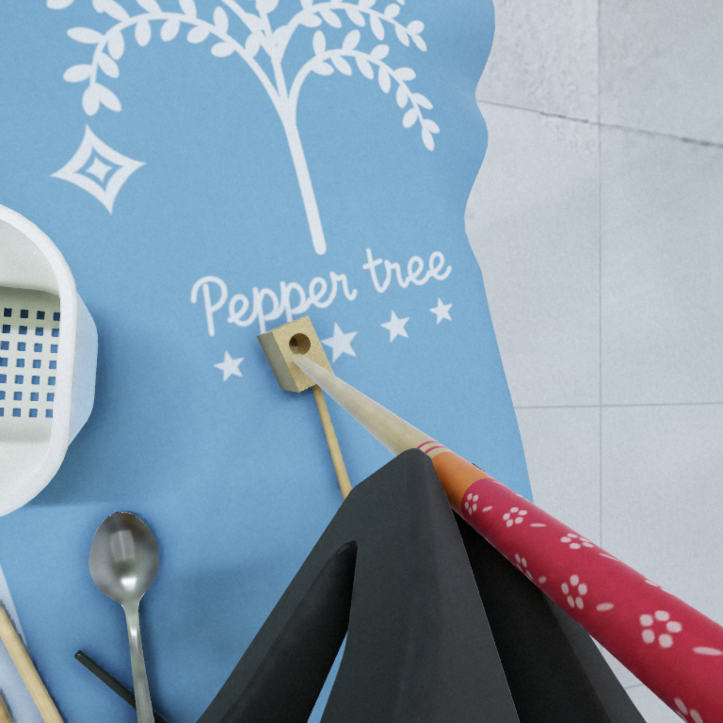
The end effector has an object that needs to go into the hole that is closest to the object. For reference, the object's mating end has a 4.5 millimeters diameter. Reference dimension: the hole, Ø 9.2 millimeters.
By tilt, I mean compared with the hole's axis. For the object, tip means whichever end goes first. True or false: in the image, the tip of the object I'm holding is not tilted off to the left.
True
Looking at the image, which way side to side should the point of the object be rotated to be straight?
Left
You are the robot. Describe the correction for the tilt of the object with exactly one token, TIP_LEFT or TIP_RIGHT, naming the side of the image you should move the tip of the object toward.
TIP_LEFT
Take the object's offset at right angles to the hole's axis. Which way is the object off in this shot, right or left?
It's off to the left.
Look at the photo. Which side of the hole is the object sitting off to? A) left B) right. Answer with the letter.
A
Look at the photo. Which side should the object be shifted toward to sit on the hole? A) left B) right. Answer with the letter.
B
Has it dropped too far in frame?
Yes
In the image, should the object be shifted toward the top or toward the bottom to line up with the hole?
Toward the top
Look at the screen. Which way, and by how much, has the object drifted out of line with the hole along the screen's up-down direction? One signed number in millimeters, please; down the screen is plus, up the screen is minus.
+6.3 mm
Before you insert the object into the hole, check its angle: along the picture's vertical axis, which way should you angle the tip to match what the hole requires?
Down
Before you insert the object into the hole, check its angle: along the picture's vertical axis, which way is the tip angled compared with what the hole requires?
Up
